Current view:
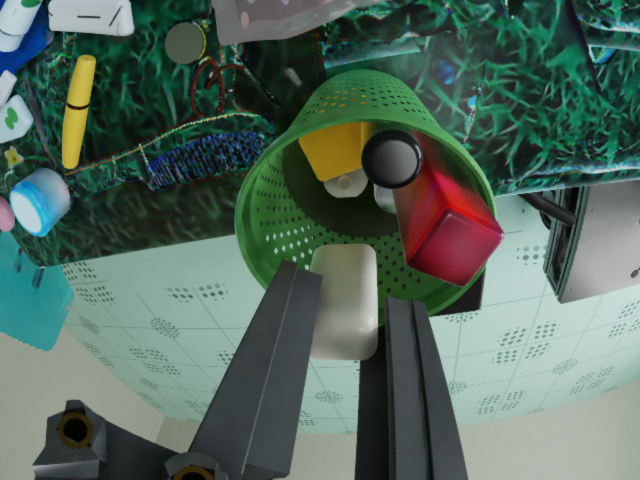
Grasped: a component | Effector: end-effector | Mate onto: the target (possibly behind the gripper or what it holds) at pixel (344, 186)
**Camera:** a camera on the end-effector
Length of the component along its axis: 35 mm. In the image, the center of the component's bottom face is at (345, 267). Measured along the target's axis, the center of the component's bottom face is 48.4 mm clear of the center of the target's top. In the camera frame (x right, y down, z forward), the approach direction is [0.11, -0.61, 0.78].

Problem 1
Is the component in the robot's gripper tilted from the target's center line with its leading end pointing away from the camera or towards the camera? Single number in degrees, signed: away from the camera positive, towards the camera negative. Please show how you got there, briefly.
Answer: If it were straight, the component would be seen about 43° from end-on
It's seen about 38° from end-on
Its back end leans 43 - 38 = 5° towards the camera, so its leading end points away from the camera
Answer: 5
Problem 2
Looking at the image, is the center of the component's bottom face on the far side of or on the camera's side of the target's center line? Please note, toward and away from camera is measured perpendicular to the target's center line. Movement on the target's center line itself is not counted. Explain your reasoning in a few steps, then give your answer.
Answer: Leading end at (345, 267), target at (344, 186)
Gap along the axis ≈ 48.4 mm
Pushed straight on, it lands at (350, 197)
Its miss has a component of 10.3 px away from the camera
Scale that way ≈ 1.86 px/mm
Offset = 10.3 / 1.86 = 5.5 mm
Answer: Far side
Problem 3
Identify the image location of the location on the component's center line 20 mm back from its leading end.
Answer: (342, 308)
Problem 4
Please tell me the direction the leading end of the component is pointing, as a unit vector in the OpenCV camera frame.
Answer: [0.11, -0.55, 0.83]
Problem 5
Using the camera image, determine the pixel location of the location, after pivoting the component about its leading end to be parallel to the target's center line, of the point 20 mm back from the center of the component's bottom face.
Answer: (341, 311)
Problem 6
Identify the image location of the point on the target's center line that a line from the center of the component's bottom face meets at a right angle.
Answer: (336, 254)
